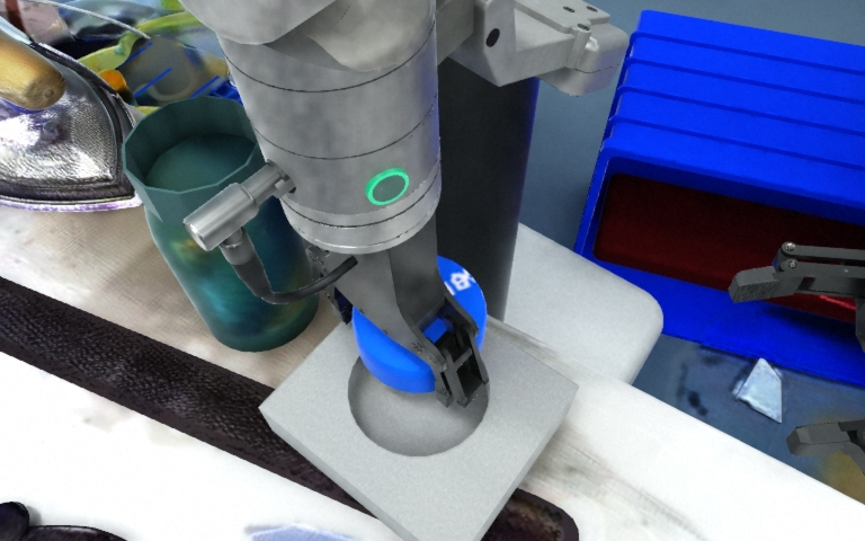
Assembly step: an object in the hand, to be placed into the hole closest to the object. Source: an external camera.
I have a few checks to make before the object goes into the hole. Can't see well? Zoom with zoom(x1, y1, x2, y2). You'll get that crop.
zoom(170, 111, 600, 541)
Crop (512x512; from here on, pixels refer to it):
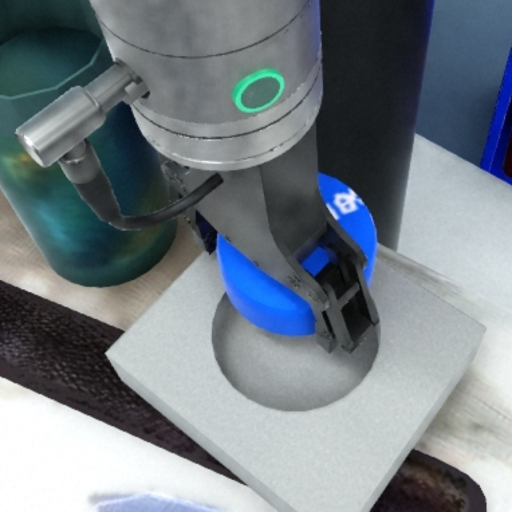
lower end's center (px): (297, 263)
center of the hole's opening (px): (295, 328)
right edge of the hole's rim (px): (380, 321)
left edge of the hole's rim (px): (211, 335)
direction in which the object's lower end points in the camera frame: [0.03, 0.51, 0.86]
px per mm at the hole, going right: 2.2
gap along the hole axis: 3.6 mm
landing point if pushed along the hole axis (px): (297, 266)
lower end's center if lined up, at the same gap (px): (295, 325)

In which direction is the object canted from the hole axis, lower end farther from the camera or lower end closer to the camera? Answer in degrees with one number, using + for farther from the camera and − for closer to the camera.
3.7

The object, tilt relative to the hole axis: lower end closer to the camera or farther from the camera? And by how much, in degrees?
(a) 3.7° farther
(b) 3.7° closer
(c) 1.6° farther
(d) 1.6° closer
a

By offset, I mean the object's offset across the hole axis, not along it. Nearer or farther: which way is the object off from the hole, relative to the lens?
Farther
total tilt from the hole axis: 3.8°
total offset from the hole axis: 32.4 mm
